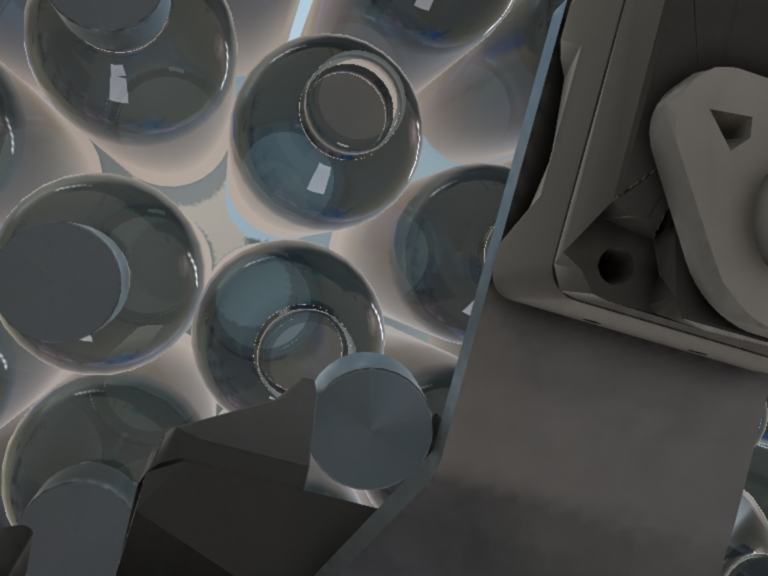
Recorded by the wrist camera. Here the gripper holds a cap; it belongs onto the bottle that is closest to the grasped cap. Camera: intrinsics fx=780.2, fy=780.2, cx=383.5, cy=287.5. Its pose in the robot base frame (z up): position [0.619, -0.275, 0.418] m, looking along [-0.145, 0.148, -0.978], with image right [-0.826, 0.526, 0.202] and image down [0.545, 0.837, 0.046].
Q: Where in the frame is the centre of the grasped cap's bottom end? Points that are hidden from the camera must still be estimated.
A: [365, 408]
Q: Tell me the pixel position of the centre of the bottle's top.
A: [309, 361]
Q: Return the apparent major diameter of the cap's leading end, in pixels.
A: 116 px
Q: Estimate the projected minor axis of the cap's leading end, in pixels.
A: 111 px
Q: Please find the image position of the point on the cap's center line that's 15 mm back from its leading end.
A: [370, 427]
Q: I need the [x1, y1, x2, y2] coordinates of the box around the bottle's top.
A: [260, 313, 357, 409]
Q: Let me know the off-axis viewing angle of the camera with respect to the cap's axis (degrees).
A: 17°
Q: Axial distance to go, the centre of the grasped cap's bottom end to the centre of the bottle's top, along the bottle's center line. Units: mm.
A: Can't tell exactly when looking along the axis: about 0 to 16 mm. A side view would settle it.
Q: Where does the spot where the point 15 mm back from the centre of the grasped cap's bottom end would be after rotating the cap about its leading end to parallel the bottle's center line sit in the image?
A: [377, 422]
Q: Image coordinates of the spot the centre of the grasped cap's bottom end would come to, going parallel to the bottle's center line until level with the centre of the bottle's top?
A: [357, 399]
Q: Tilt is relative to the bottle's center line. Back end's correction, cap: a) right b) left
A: a
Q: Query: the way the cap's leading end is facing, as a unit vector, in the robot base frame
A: [-0.13, -0.01, -0.99]
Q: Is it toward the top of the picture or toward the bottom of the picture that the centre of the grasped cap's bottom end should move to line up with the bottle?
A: up
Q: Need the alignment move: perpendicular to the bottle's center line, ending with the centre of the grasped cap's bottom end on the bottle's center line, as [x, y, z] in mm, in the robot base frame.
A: [4.8, -15.1, 0.0]
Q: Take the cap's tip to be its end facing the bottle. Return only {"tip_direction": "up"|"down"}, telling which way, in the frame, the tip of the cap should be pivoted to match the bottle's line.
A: {"tip_direction": "down"}
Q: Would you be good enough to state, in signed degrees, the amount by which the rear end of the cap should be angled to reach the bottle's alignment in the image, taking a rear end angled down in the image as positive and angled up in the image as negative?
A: -5°
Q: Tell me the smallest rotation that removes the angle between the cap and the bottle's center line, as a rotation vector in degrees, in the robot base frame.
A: [1, -8, 0]
